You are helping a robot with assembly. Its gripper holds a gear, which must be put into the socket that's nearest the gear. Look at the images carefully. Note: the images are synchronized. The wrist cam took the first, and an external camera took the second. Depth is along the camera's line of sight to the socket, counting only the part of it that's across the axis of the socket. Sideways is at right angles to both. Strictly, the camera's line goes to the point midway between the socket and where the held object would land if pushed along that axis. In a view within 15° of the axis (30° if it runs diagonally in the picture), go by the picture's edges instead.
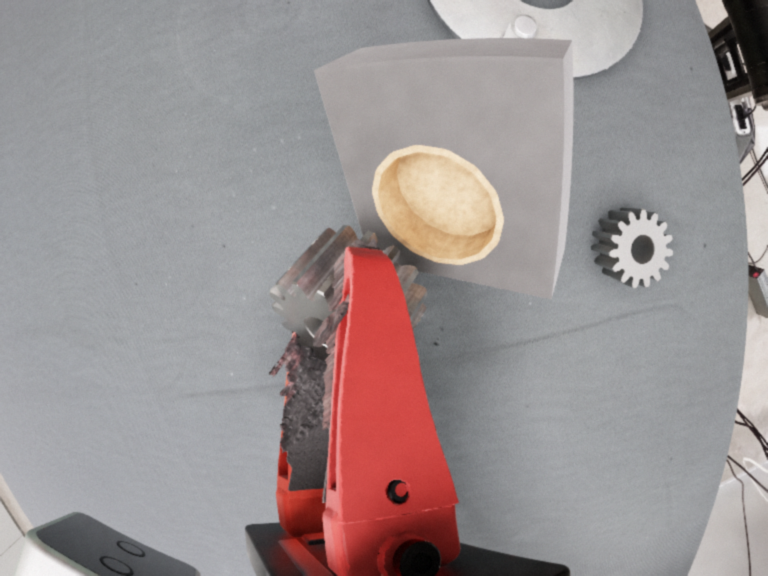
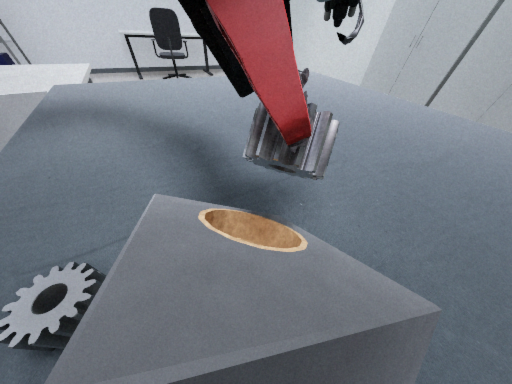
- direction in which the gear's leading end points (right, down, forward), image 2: [-0.28, 0.96, 0.04]

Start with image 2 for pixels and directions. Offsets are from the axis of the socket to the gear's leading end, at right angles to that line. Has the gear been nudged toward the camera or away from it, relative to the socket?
Away from it

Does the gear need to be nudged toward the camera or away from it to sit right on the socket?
Toward it

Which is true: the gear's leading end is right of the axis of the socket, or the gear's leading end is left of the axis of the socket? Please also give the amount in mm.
right, 5.8 mm

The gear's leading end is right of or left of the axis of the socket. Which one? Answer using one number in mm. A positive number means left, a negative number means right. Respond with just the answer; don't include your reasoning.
-5.8
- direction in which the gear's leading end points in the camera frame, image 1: [0.49, -0.68, 0.54]
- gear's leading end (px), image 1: x=369, y=276
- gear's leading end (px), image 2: x=281, y=168
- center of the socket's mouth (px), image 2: x=253, y=225
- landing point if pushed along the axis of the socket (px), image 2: x=266, y=222

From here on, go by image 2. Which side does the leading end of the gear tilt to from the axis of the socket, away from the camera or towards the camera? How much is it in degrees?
towards, 2 degrees

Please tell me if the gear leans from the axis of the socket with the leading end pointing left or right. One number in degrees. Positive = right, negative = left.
-1

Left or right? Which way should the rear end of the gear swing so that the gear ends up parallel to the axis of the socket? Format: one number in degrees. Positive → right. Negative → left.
-1
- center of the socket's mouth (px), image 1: x=434, y=209
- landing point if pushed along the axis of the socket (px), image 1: x=408, y=225
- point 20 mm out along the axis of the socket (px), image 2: x=265, y=182

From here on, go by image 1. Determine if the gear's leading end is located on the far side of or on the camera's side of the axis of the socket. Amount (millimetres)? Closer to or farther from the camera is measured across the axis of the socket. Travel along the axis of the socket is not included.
far side, 14.0 mm

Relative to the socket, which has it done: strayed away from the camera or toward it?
away

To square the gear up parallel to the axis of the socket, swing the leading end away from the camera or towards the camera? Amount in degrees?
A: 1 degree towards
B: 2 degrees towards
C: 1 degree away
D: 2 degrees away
D
